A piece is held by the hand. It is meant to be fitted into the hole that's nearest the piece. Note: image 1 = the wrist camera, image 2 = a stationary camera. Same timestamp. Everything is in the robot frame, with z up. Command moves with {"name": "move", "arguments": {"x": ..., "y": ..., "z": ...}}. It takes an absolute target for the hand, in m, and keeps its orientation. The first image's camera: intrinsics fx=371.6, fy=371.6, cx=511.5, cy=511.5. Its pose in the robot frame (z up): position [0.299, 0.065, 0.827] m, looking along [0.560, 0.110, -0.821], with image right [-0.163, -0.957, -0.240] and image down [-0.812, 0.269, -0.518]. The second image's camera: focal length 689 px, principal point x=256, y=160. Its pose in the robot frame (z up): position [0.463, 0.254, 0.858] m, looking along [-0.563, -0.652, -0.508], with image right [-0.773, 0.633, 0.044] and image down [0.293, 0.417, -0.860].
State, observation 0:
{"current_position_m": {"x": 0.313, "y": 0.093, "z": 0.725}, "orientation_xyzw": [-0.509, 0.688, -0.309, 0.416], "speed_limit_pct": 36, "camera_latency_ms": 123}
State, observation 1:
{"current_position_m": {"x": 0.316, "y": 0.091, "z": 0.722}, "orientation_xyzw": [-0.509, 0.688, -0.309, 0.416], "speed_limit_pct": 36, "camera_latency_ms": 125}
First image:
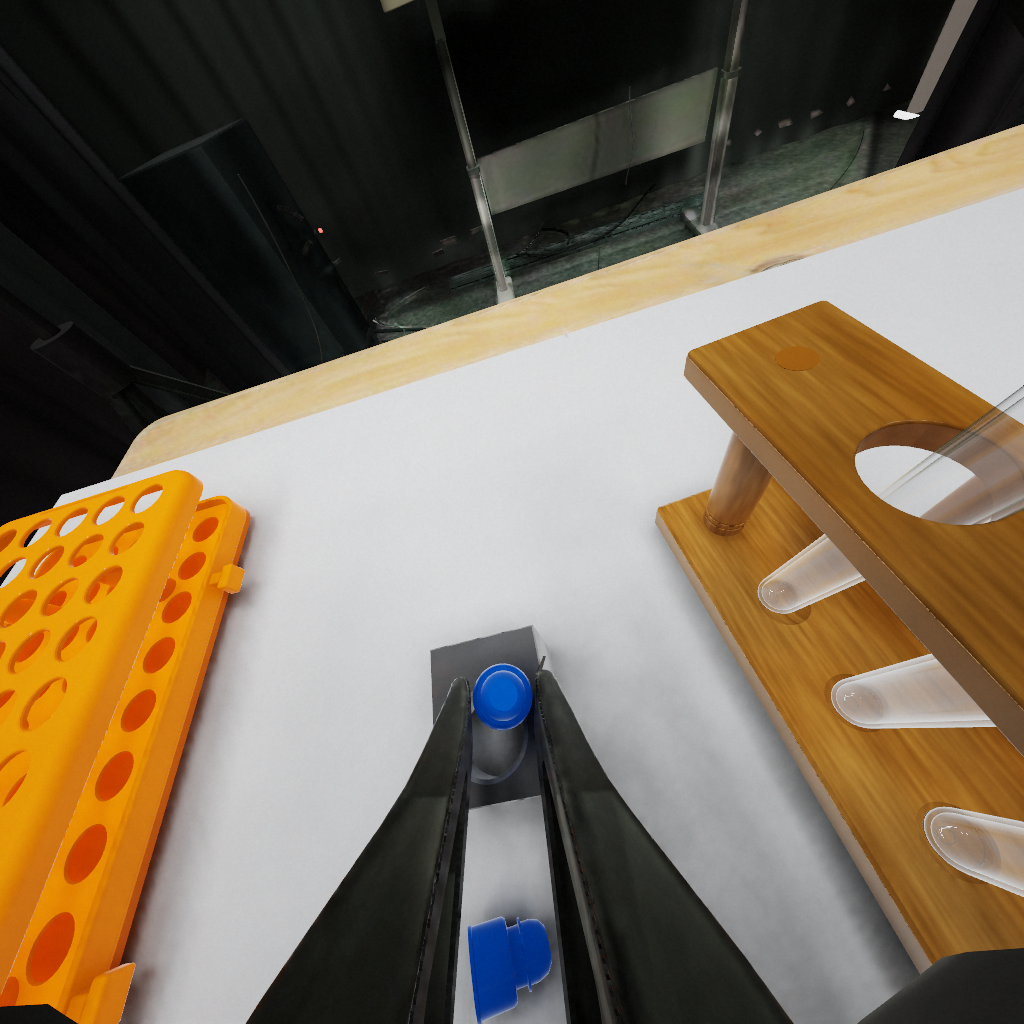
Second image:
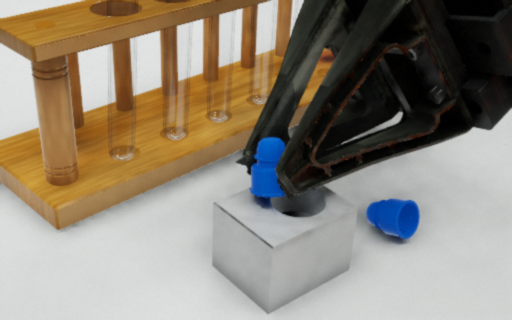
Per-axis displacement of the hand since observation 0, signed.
{"x": 0.003, "y": -0.002, "z": -0.003}

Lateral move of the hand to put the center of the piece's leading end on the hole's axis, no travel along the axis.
{"name": "move", "arguments": {"x": 0.308, "y": 0.098, "z": 0.722}}

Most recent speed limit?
36%
